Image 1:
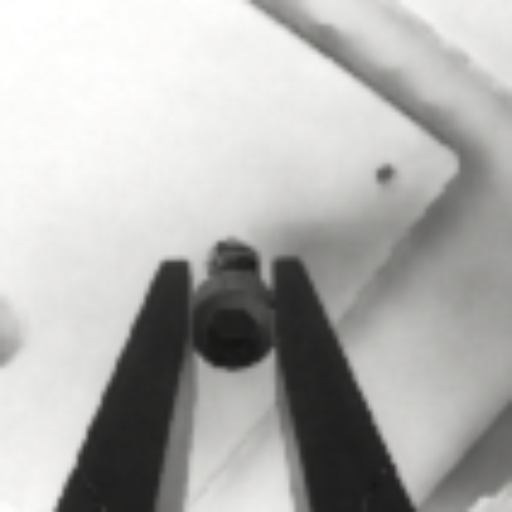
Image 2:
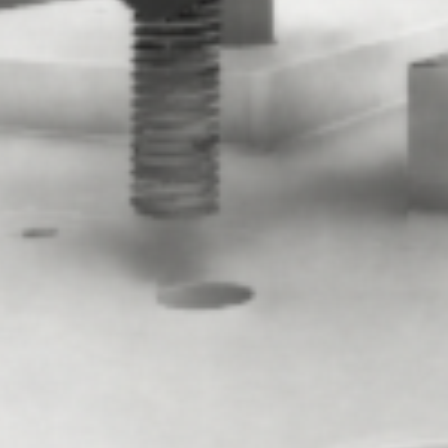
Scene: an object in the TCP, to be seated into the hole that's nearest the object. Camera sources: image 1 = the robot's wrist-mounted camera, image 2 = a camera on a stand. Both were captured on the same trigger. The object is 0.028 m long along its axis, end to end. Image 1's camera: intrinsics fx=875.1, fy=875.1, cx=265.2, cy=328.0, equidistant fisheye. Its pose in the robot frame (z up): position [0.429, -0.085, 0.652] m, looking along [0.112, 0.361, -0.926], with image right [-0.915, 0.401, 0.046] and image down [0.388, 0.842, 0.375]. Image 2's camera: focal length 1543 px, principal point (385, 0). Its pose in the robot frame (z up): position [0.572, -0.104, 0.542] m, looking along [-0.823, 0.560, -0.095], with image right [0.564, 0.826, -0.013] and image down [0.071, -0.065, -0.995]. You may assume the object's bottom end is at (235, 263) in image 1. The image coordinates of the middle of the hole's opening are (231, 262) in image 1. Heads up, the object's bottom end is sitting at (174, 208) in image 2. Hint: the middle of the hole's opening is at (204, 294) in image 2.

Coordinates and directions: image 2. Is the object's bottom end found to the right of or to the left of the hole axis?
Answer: Left
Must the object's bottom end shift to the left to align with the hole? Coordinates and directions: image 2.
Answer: No
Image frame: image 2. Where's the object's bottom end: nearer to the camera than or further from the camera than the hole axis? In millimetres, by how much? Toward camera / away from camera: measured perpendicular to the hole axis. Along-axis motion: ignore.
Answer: Further, 0.6 mm
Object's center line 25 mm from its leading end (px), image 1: (233, 322)
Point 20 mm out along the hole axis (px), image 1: (232, 301)
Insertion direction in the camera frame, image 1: [-0.05, -0.37, 0.93]
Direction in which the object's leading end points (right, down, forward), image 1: [-0.02, -0.41, 0.91]
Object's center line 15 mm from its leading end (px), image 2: (176, 46)
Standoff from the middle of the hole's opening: 8.1 mm
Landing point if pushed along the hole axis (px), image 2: (176, 294)
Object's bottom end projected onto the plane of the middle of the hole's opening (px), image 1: (235, 249)
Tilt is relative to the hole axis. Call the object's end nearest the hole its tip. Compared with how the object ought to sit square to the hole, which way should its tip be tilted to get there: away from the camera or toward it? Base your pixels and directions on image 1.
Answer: Away from the camera
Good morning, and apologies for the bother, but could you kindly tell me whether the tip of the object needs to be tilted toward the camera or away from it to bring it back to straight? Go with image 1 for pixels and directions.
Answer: Away
